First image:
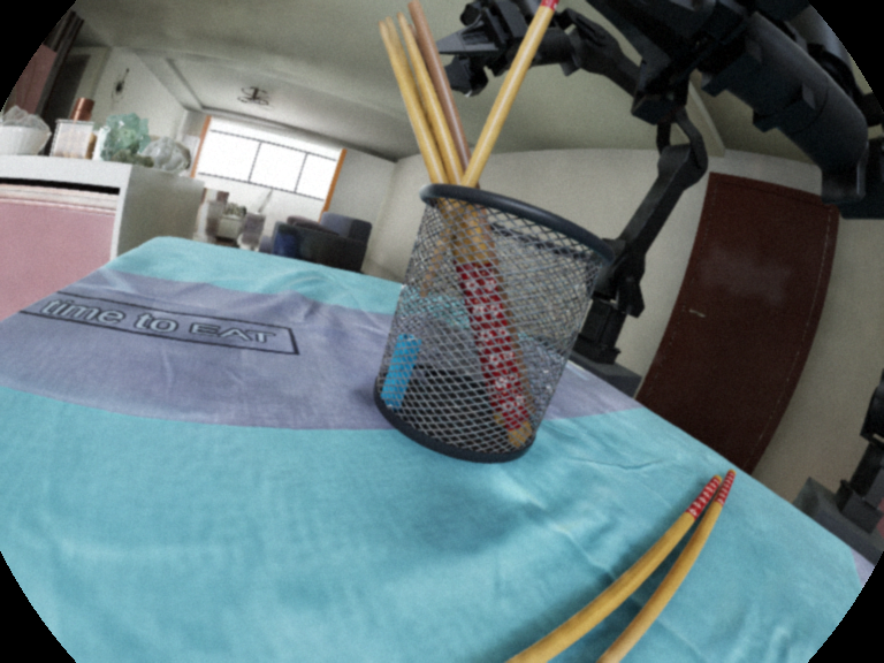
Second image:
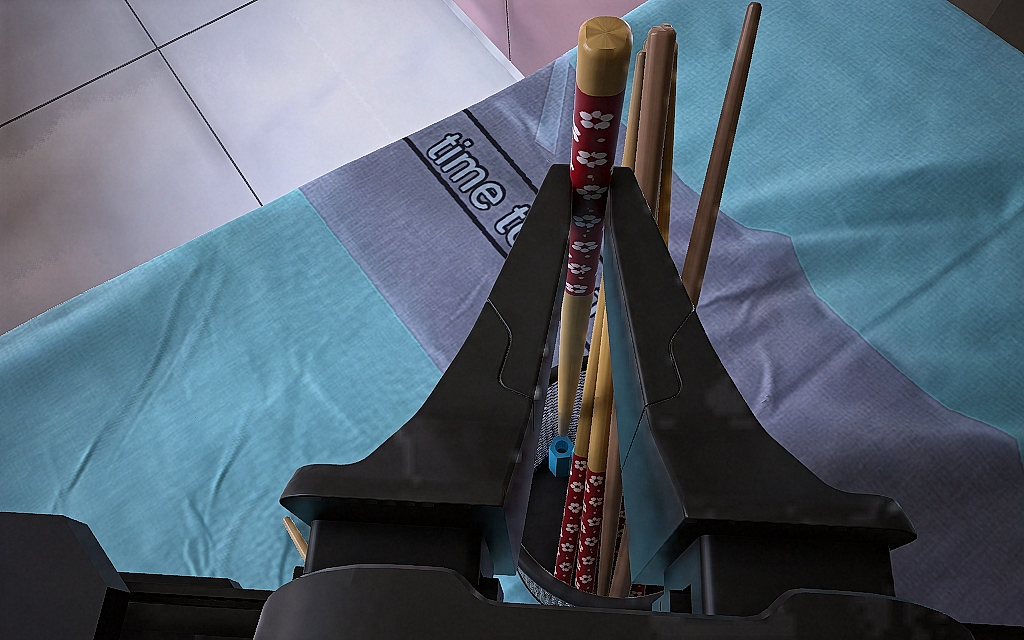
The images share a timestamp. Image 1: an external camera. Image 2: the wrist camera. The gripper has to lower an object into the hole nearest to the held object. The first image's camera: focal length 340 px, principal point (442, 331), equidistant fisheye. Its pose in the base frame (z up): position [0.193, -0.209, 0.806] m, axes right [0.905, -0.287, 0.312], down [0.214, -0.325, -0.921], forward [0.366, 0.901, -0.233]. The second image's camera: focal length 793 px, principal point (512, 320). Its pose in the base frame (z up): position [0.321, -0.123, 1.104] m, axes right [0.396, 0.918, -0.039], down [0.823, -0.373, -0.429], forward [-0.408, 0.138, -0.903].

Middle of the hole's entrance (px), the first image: (410, 338)
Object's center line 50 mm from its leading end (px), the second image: (566, 400)
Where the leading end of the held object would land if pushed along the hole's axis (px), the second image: (561, 445)
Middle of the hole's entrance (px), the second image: (561, 446)
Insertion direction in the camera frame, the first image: [-0.31, 0.92, 0.23]
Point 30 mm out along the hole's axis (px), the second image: (563, 425)
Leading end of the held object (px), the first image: (421, 297)
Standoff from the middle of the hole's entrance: 18.1 mm
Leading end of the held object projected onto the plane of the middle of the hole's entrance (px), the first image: (409, 337)
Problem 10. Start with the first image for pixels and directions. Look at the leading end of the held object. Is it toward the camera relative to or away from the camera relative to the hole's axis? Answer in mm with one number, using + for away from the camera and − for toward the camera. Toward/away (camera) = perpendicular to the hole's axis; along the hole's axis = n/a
0.1
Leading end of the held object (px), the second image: (562, 433)
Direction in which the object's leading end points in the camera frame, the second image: [0.03, 0.37, 0.93]
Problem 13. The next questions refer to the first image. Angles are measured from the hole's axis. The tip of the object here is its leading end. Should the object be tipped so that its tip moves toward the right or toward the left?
Its tip should move toward the right.
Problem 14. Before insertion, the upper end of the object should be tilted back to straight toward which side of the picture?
Left
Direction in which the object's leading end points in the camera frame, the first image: [-0.37, 0.90, 0.23]
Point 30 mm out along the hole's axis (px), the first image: (431, 270)
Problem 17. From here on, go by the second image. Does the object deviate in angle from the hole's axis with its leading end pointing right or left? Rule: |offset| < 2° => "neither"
neither
